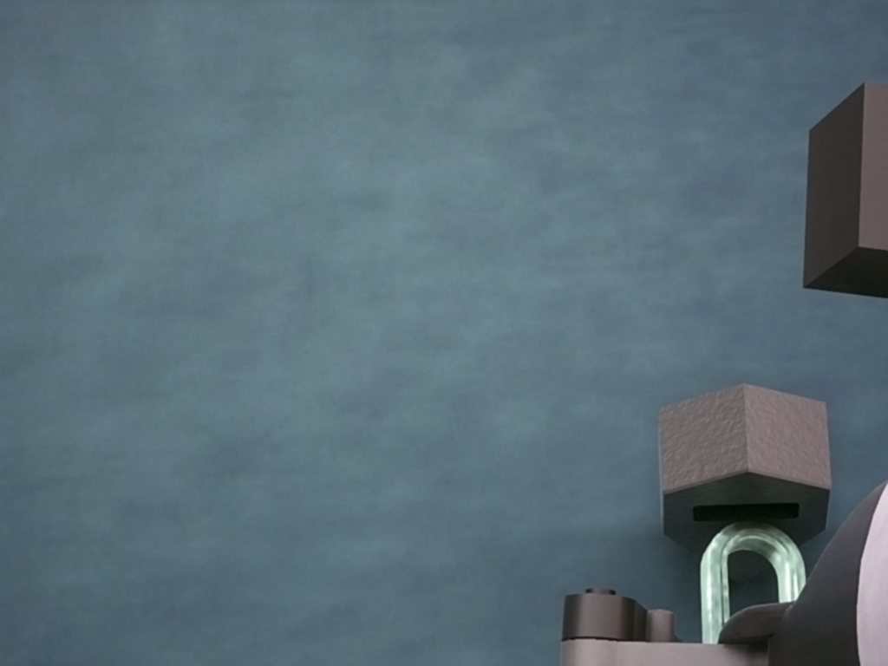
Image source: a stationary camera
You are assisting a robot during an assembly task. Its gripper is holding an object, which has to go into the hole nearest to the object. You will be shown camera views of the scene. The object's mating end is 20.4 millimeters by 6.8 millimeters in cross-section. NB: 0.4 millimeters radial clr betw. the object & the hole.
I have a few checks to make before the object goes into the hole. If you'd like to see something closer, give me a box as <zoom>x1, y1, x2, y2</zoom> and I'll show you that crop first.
<zoom>640, 450, 850, 660</zoom>
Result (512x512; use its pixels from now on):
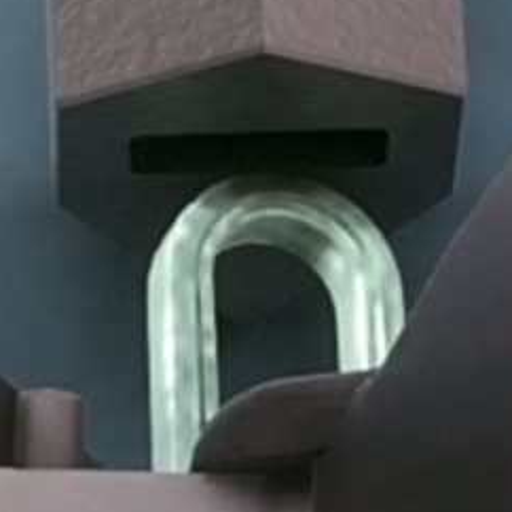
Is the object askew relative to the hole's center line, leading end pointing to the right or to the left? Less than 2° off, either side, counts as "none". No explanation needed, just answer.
none
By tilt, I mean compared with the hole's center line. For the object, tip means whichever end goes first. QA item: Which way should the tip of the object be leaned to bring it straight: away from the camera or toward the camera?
The tip should be leaned 2° toward the camera.
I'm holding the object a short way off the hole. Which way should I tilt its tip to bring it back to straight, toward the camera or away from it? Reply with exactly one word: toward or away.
toward
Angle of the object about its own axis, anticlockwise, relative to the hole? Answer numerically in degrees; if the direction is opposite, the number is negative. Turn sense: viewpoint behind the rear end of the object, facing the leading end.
-16
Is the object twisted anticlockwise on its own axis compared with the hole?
no
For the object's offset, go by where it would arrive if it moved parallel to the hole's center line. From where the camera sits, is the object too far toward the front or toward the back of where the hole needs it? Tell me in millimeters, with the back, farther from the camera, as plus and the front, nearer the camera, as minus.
+6.3 mm
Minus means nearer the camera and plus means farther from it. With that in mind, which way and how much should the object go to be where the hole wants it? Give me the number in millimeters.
-6.3 mm
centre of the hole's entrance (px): (258, 151)
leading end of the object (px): (269, 186)
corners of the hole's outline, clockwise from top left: (129, 135), (389, 128), (386, 166), (127, 174)
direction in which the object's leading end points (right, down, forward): [0.00, -0.86, 0.50]
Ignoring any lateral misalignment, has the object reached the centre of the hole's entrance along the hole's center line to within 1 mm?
yes
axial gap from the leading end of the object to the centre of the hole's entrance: 0.0003 m
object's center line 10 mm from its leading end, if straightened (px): (275, 297)
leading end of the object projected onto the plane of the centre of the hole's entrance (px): (269, 182)
